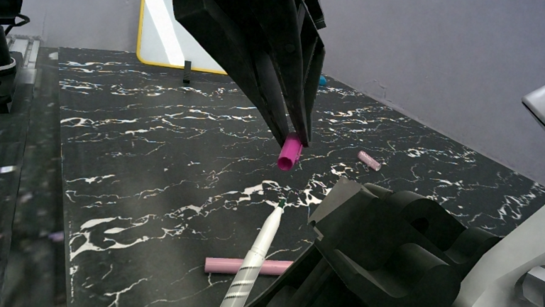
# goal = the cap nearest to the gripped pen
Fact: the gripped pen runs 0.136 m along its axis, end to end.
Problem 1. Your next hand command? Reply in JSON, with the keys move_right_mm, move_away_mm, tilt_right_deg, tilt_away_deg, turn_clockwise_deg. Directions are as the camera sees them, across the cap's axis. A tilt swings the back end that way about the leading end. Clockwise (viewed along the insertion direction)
{"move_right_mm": -6.6, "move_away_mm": -8.1, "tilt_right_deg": 7, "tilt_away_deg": -28, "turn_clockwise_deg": 0}
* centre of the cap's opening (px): (285, 163)
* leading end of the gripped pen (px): (284, 198)
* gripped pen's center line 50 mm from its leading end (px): (244, 280)
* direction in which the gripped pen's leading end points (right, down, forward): [0.43, -0.75, 0.50]
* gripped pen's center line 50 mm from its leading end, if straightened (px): (263, 264)
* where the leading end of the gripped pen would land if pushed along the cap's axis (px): (291, 176)
